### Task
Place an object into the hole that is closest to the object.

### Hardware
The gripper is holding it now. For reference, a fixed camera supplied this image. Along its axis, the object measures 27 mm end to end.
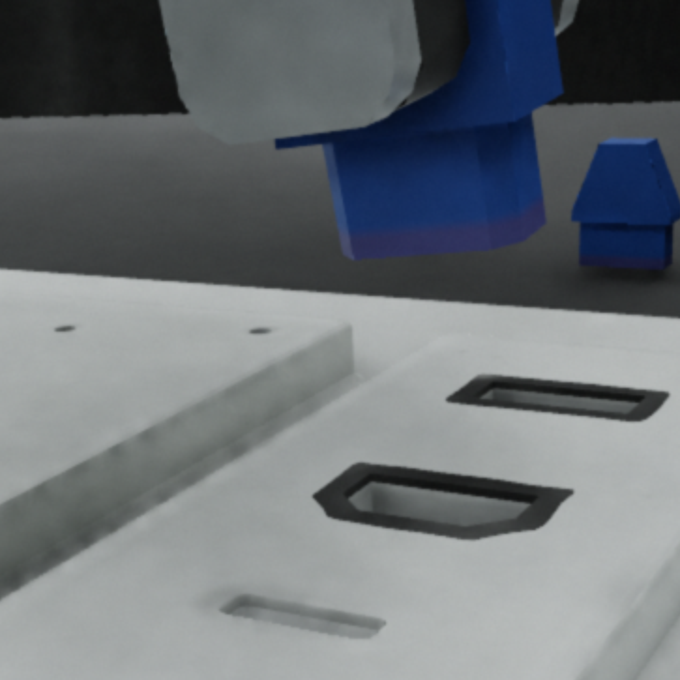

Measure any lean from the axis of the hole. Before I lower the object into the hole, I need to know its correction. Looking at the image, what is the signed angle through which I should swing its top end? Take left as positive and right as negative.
-8.0°
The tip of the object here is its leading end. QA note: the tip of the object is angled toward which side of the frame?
Right
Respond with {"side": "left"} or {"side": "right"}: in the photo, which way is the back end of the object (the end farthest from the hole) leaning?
{"side": "left"}
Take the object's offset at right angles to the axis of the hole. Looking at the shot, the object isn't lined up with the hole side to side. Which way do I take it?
Left
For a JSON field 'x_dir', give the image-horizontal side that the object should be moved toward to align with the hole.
left
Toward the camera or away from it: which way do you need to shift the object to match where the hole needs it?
Away
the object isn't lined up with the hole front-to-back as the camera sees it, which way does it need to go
back, away from the camera
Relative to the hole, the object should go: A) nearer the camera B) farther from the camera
B
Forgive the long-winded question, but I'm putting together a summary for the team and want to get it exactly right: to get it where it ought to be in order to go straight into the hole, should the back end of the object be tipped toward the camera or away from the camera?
Away
